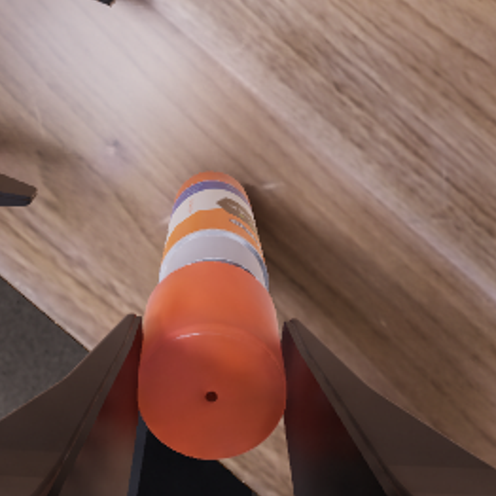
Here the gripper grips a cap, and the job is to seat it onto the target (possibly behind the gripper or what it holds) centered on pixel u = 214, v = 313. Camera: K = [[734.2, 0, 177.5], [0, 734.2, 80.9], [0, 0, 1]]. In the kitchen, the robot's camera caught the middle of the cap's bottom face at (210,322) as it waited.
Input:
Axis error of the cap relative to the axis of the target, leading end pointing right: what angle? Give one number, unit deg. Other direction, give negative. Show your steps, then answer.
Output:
Leading end at (210,322)
20 mm back along its center line: (211,380)
If it were straight, that would be at (210,366)
The difference has a component of 0.1 px right
At about 5.61 px/mm, that's 0.1 / 5.61 = 0.0 mm
Its tail end leans asin(0.0 / 20) = 0° that way
Answer: 0
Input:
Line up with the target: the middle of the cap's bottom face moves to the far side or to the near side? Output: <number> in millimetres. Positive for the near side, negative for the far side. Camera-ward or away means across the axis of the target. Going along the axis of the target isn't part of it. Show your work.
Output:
Leading end at (210,322), target at (214,313)
Gap along the axis ≈ 9.3 mm
Pushed straight on, it lands at (210,305)
Its miss has a component of 8.2 px to the near side
Scale that way ≈ 4.49 px/mm
Offset = 8.2 / 4.49 = 1.8 mm
Answer: -1.8
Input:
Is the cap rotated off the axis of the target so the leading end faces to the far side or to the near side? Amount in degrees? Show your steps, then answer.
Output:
Leading end at (210,322)
20 mm back along its center line: (211,380)
If it were straight, that would be at (210,366)
The difference has a component of 14.7 px to the far side
At about 5.45 px/mm, that's 14.7 / 5.45 = 2.7 mm
Its tail end leans asin(2.7 / 20) = 8° that way, so its leading end points to the near side
Answer: Near side, 8°
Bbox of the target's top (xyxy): [157, 258, 270, 368]
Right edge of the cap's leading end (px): (276,321)
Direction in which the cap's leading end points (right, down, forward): [0.04, -0.20, 0.98]
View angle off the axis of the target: 21°
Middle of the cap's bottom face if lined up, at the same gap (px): (214,330)
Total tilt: 8°
